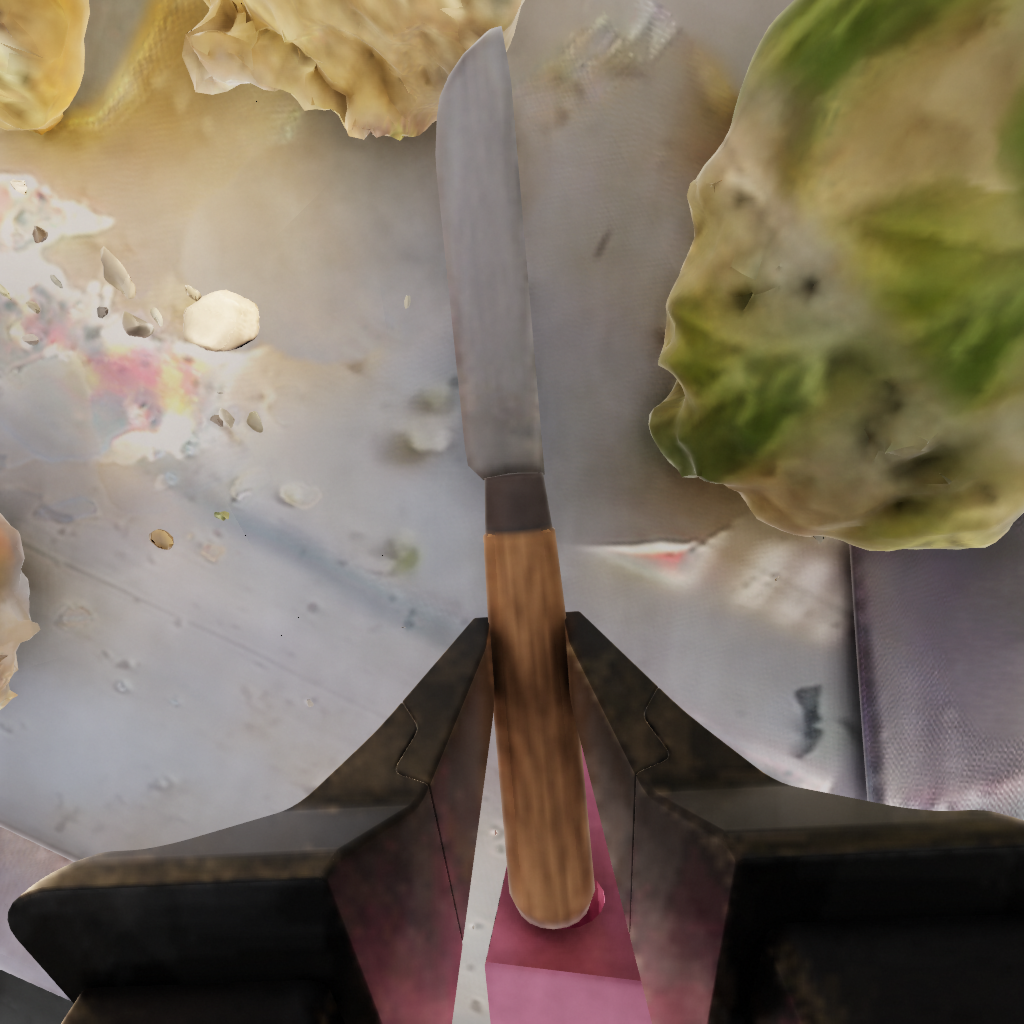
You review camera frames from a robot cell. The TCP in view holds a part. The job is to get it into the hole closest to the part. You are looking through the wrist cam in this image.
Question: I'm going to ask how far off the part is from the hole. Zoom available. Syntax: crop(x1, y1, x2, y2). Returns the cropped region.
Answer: crop(320, 524, 820, 1024)
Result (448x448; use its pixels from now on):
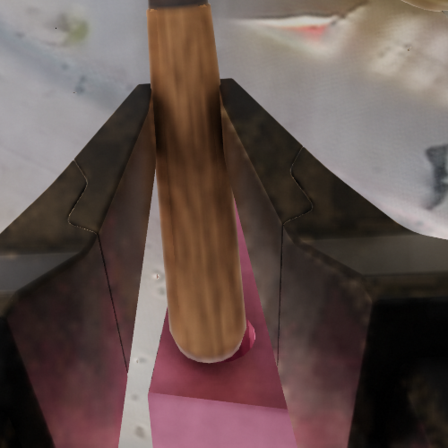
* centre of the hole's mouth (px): (216,334)
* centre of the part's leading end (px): (209,341)
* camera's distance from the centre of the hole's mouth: 15.6 cm
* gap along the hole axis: 3.0 mm
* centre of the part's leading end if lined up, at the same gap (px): (215,324)
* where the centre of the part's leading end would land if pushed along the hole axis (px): (210,351)
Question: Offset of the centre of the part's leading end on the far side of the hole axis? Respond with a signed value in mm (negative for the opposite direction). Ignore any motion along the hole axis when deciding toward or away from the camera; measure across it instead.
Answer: -5.0
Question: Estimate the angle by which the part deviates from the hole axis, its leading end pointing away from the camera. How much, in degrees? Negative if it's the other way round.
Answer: 1
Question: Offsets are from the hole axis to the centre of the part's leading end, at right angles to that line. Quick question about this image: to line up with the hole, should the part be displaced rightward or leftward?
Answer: It should be displaced rightward.
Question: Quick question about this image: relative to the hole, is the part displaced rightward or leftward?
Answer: It's displaced leftward.
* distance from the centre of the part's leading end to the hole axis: 5.5 mm
